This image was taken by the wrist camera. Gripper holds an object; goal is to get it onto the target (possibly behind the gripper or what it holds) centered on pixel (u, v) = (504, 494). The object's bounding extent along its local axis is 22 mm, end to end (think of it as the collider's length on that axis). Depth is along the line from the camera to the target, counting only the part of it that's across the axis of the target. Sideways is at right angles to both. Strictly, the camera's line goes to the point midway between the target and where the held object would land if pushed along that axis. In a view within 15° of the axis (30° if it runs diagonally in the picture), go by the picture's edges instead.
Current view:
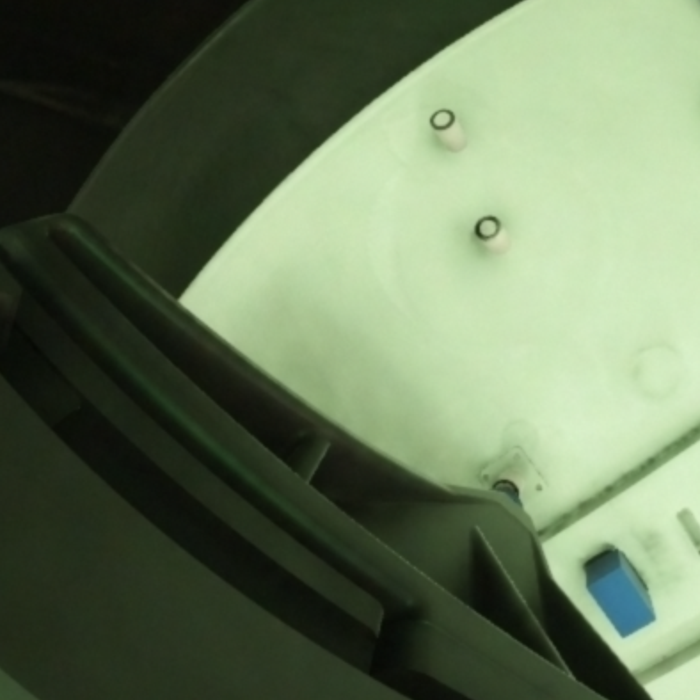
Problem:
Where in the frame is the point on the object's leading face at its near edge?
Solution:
[511, 490]

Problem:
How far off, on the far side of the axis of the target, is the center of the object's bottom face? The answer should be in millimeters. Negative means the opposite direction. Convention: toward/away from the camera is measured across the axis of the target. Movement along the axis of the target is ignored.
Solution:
4.2

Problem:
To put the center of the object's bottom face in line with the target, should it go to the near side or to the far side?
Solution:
near side

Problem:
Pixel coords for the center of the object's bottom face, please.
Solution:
[500, 510]

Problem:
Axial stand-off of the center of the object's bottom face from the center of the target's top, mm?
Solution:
2.7 mm

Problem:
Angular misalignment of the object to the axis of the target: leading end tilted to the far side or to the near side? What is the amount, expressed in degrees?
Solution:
Hard to tell from this view: probably between 30.0° to the near side and 1.0° to the near side. I'd look again from closer, or from another side.

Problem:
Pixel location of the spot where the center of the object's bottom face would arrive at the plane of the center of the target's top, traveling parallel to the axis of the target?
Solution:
[501, 507]

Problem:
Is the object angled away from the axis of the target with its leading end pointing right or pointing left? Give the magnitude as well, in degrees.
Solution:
Unclear from this view: probably between 20.0° left and 9.0° right. I'd look again from closer, or from another side.

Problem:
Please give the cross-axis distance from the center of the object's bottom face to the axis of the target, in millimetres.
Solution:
4.3 mm
